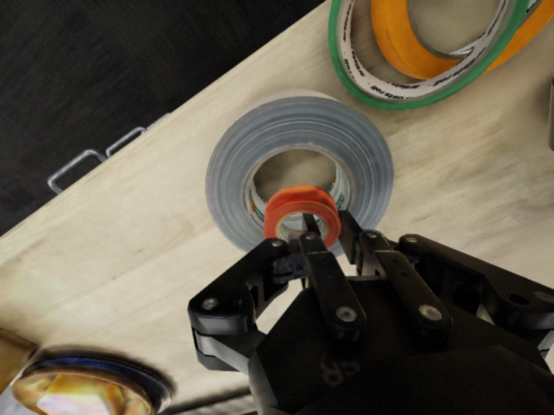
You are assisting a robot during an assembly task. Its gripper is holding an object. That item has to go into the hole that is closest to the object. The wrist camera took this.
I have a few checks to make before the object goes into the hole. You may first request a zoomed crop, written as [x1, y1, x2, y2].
[180, 80, 380, 280]
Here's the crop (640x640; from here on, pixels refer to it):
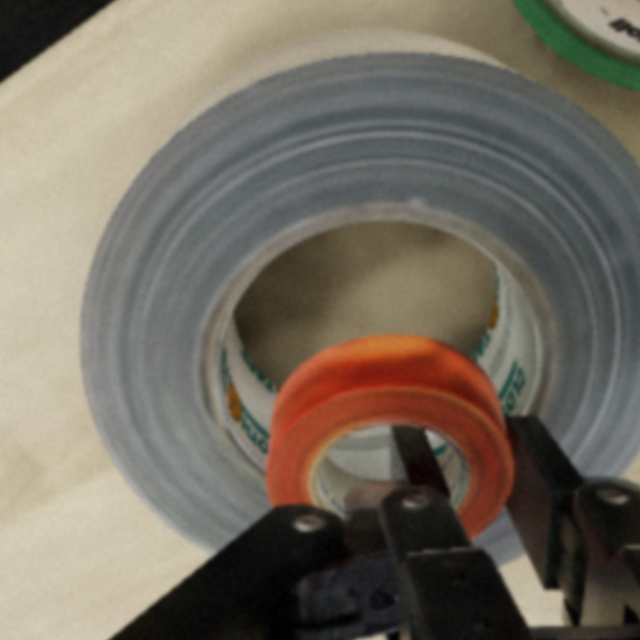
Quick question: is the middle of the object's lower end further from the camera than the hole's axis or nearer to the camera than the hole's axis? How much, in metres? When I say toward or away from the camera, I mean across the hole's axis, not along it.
further, 0.0114 m
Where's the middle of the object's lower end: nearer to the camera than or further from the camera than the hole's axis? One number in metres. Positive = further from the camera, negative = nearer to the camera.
0.0114
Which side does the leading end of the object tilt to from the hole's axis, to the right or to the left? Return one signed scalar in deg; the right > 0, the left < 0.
1.4
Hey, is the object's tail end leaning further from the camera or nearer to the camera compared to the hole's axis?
further
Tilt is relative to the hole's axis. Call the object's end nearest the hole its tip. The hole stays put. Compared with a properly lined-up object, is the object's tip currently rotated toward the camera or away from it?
The tip is rotated 5.5° toward the camera.
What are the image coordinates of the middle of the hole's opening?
(376, 379)
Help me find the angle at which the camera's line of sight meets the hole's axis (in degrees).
30.1°
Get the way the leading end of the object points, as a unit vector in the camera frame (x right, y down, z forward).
[0.00, -0.61, 0.79]
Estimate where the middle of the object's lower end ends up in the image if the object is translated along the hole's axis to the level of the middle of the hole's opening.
(383, 419)
